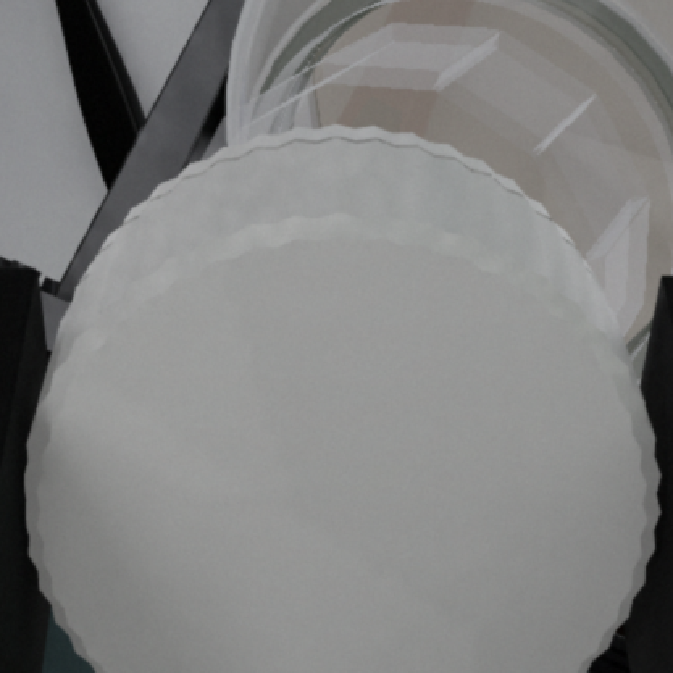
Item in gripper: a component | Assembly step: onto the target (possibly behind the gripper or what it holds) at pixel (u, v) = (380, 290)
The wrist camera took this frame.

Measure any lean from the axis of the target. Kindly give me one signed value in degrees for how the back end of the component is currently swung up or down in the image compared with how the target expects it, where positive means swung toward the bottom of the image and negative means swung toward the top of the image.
+1.8°
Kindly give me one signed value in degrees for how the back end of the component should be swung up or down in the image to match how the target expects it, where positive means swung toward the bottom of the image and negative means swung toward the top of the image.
-1.8°
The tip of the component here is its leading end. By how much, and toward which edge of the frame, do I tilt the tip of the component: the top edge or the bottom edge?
1.8° toward the bottom edge
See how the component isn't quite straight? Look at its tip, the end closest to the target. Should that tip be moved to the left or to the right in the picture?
Right
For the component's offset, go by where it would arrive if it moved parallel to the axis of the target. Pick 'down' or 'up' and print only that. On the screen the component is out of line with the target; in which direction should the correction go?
up
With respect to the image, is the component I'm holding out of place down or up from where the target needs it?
down
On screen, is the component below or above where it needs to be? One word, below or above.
below
